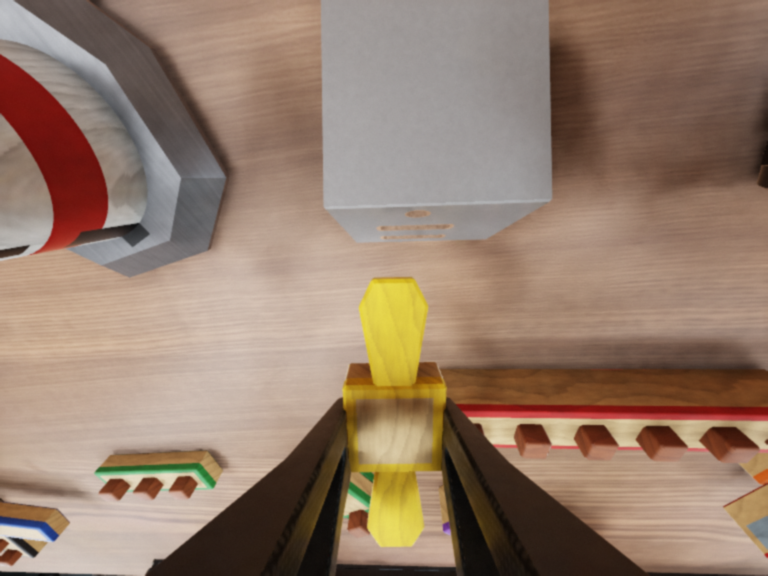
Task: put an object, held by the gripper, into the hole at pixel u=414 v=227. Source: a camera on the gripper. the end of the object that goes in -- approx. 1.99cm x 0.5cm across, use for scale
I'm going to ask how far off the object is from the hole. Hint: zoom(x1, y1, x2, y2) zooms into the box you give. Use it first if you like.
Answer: zoom(220, 116, 680, 576)
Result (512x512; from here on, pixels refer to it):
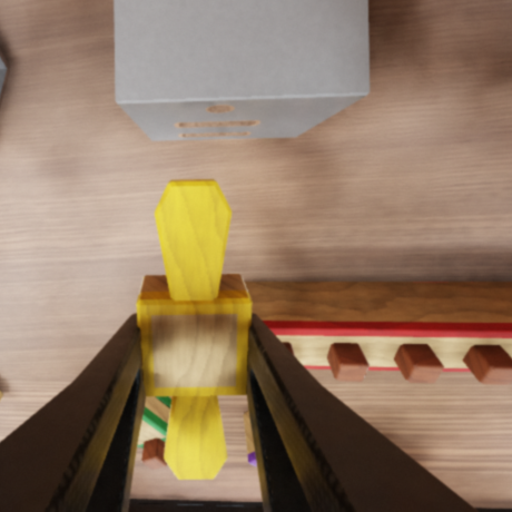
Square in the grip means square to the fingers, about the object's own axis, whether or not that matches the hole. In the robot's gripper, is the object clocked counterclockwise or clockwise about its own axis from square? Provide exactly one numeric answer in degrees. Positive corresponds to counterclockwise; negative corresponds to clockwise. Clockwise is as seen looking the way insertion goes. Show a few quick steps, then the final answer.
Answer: Across its leading end, its midline runs from (166, 180) to (218, 179)
Square in the fingers, that would run from (166, 180) to (219, 180)
So it's rolled about 2° clockwise
Answer: -2
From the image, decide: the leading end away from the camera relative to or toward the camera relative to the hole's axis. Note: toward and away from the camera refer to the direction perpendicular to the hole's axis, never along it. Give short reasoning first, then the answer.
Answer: Leading end at (192, 180), hole at (216, 124)
Gap along the axis ≈ 15.4 mm
Pushed straight in, it lands at (191, 120)
Its miss has a component of 4.8 px toward the camera
Scale that way ≈ 0.89 px/mm
Offset = 4.8 / 0.89 = 5.4 mm
Answer: toward
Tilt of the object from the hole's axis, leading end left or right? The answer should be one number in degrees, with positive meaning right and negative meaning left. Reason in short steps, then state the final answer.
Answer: Leading end at (192, 180)
50 mm back along its center line: (194, 349)
If it were straight, that would be at (195, 376)
The difference has a component of 2.4 px left
At about 3.67 px/mm, that's 2.4 / 3.67 = 0.7 mm
Its tail end leans asin(0.7 / 50) = 1° that way, so its leading end points right
Answer: 1
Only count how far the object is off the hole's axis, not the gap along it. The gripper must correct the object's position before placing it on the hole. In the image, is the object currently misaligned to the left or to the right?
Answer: To the left
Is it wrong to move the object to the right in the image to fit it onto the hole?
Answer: No
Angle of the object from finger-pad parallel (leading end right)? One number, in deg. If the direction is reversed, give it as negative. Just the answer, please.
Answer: -1
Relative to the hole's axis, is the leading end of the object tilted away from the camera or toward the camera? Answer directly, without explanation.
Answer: toward
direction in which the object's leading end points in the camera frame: [-0.02, -0.98, -0.21]
